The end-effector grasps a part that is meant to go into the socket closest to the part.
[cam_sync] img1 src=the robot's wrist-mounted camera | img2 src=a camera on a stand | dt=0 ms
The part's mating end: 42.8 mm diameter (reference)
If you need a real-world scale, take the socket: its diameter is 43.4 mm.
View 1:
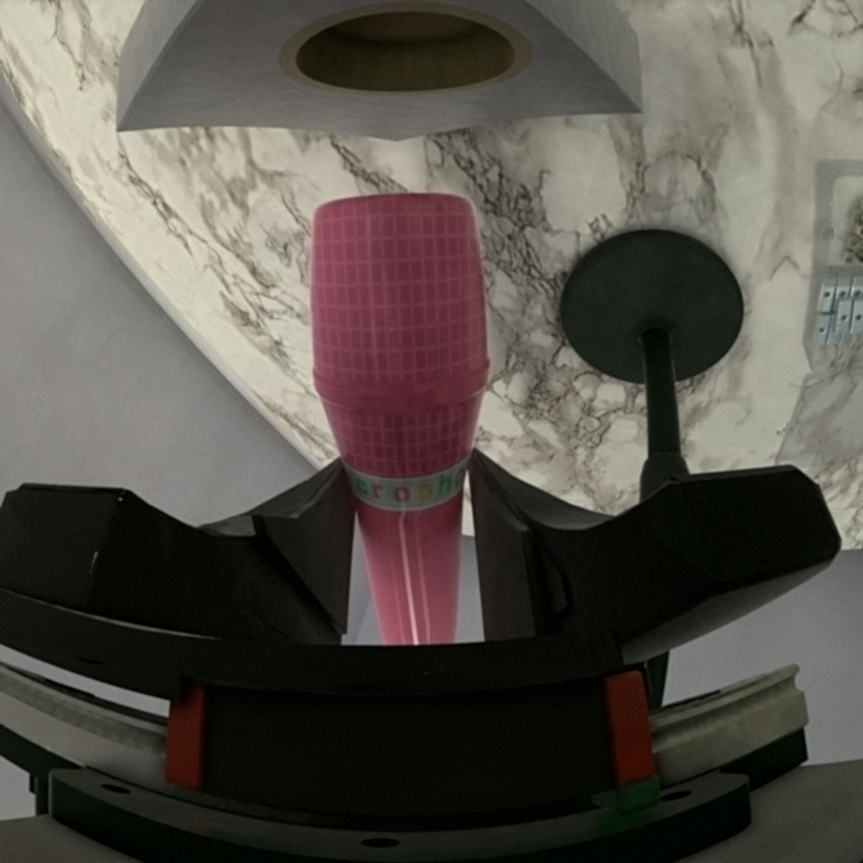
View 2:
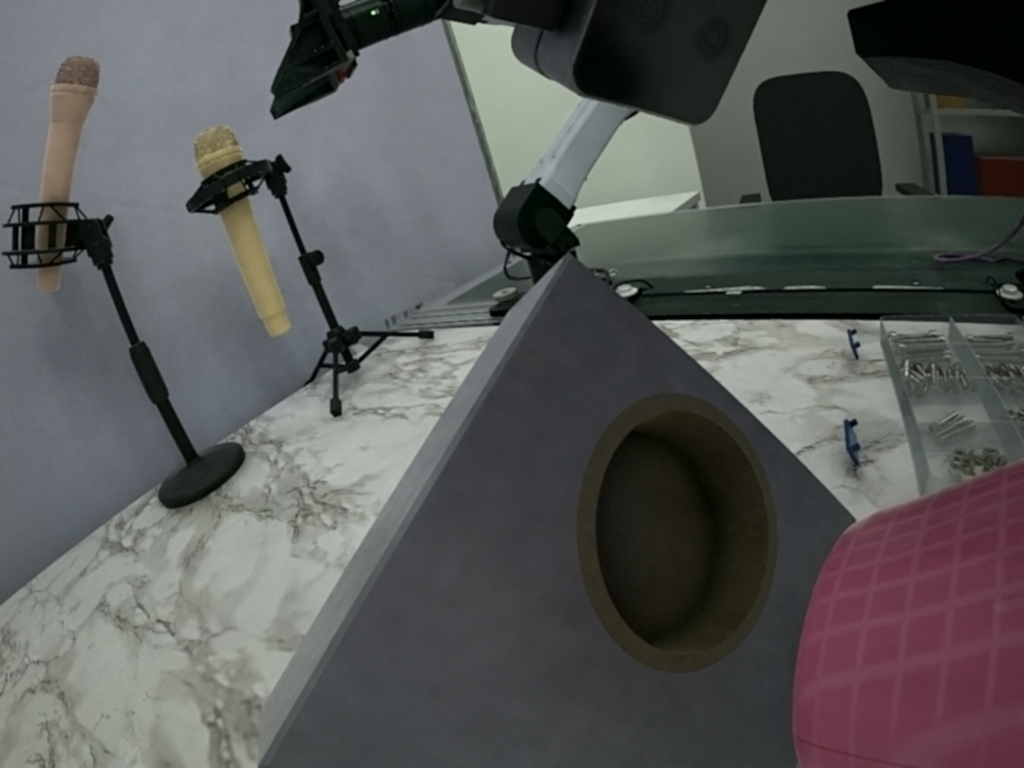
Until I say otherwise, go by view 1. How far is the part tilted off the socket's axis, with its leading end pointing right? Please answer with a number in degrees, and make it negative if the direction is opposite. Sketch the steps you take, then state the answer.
Leading end at [393, 197]
50 mm back along its center line: [402, 384]
If it were straight, that would be at [399, 386]
The difference has a component of 2.7 px right
At about 3.65 px/mm, that's 2.7 / 3.65 = 0.7 mm
Its tail end leans asin(0.7 / 50) = 1° that way, so its leading end points left
So: -1
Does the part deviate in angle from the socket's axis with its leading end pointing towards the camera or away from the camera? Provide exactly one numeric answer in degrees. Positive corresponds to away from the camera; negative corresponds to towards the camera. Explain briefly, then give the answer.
If it were straight, the part would be seen about 85° from end-on
It's seen about 86° from end-on
Its tail end leans 86 - 85 = 1° away from the camera, so its leading end points towards the camera
So: -1
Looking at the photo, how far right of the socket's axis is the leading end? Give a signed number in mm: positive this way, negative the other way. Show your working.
Leading end at [393, 197], socket at [405, 59]
Gap along the axis ≈ 28.6 mm
Pushed straight in, it lands at [391, 92]
Its miss has a component of 14.1 px left
Scale that way ≈ 4.51 px/mm
Offset = 14.1 / 4.51 = 3.1 mm
So: -3.1
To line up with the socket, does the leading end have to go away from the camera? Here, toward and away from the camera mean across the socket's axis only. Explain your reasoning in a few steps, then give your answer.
View 1: leading end at [393, 197], socket at [405, 59]
View 2: leading end at [856, 657], socket at [696, 530]
Let g be the gap along the axis, d the offset away from view 1's camera, and s the offset to the right in view 1
s ≈ -3.1 mm
In view 1 it looks 34.9 mm out along the axis: 0.92 g + 0.4 d + 0.01 s = 34.9
In view 2 it looks 21.8 mm across the axis (down is positive): 0.98 d - 0.21 s = 21.8
Solving: g = 28.6 mm, d = 21.6 mm
So: No
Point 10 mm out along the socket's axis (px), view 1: [406, 101]
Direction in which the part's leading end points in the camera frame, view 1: [-0.03, -0.89, -0.46]
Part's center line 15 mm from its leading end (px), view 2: [955, 655]
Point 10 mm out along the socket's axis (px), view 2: [740, 523]
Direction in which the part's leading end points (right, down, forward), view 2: [-0.45, 0.29, 0.85]
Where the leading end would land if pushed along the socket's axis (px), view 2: [710, 649]
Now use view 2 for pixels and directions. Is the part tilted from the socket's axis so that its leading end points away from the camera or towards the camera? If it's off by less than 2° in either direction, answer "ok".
ok
